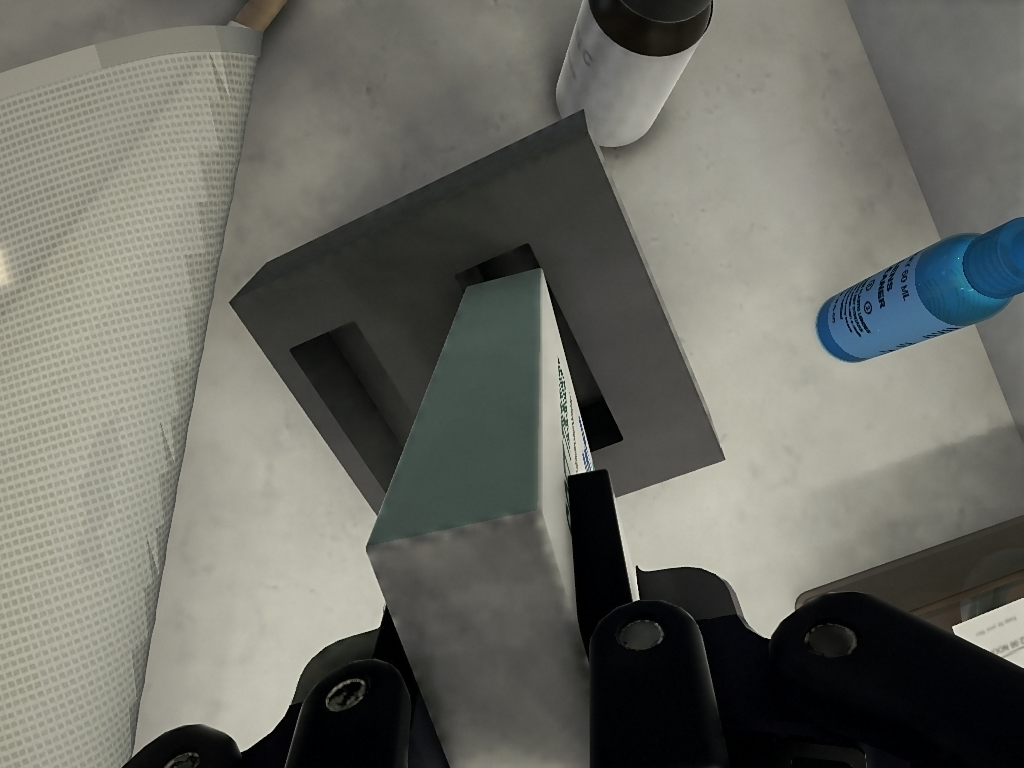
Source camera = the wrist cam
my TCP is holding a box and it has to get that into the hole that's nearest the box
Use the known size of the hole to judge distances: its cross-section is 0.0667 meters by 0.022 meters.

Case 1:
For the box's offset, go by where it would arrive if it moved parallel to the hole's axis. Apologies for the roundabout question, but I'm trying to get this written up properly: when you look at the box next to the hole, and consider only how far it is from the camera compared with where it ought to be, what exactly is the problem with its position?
It's too far from the camera
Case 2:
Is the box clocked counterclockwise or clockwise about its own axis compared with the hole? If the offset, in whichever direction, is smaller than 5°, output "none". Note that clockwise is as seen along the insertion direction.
clockwise
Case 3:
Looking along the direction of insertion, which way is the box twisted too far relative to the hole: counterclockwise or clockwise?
clockwise
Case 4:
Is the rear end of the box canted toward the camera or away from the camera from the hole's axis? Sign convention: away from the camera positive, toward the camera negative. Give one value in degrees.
-8
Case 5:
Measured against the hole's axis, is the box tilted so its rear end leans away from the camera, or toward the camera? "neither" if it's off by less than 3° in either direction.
toward
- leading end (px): [535, 392]
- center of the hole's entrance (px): [543, 362]
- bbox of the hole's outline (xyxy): [453, 242, 624, 465]
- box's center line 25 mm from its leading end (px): [535, 430]
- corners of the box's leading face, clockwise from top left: [465, 286], [542, 266], [599, 488], [530, 503]
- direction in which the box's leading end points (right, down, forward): [0.04, -0.36, 0.93]
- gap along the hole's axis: 13.5 mm
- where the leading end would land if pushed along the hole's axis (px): [536, 368]
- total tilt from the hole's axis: 8°
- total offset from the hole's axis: 2.8 mm
